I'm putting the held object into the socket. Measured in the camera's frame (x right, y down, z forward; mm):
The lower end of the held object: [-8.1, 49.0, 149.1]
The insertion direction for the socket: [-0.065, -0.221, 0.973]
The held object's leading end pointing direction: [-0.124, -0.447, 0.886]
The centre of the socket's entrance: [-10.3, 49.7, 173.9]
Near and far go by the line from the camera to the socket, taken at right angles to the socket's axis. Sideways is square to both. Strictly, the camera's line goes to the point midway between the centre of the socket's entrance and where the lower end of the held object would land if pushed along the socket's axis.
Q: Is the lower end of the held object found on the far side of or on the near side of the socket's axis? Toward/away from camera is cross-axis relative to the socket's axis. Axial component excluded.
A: Near side
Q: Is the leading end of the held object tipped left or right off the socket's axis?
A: Left
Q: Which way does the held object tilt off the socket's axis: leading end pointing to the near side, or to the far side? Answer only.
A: Near side
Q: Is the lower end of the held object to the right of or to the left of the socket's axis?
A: Right
